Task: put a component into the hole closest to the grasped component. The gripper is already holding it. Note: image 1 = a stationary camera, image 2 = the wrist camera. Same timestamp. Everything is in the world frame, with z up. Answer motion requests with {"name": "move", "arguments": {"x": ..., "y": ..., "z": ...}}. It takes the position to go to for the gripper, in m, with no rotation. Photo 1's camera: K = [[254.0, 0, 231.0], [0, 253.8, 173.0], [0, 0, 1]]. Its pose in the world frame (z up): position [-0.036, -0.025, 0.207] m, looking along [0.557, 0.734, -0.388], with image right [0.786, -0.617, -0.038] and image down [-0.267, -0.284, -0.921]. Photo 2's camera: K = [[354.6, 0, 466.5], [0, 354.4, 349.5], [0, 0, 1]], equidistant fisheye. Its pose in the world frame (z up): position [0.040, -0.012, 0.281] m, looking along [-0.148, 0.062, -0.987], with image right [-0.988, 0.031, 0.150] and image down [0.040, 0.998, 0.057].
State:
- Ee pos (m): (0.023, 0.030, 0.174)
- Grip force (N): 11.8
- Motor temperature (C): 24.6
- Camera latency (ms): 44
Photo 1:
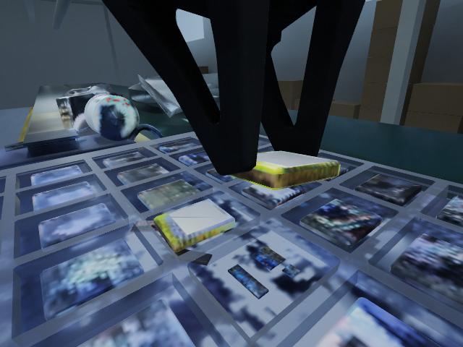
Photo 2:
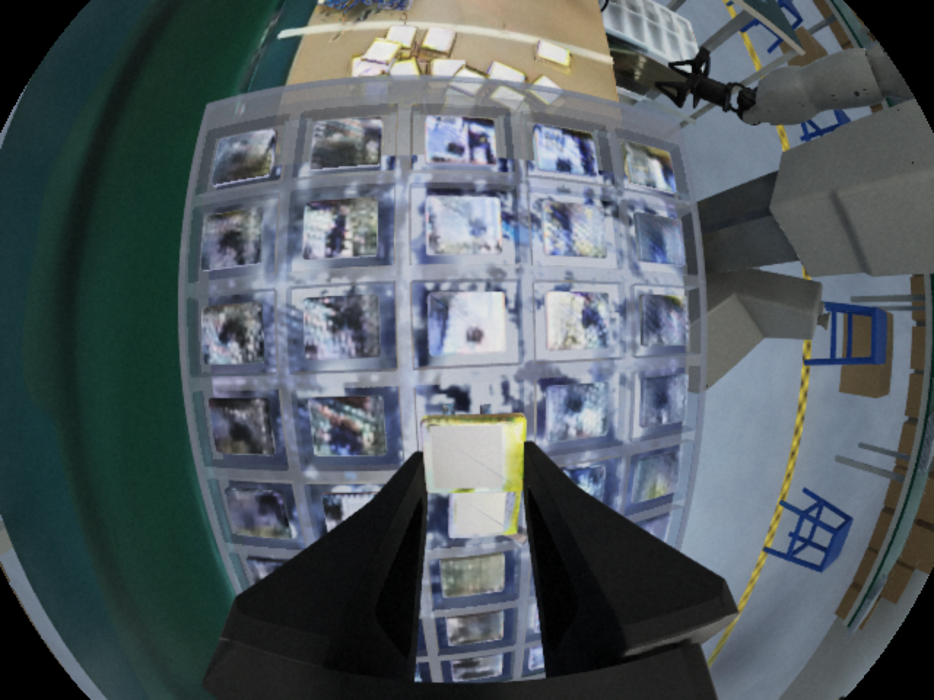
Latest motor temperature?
24.6 C
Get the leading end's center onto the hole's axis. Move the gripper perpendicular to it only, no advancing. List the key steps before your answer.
Now at (0.023, 0.030, 0.174)
Move by (-0.005, 0.001, 0.000)
x: 0.023 - 0.005 = 0.018
y: 0.030 + 0.001 = 0.031
z: 0.174 + 0.000 = 0.174
So: {"name": "move", "arguments": {"x": 0.018, "y": 0.031, "z": 0.174}}
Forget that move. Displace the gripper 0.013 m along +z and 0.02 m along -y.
{"name": "move", "arguments": {"x": 0.023, "y": 0.010, "z": 0.187}}
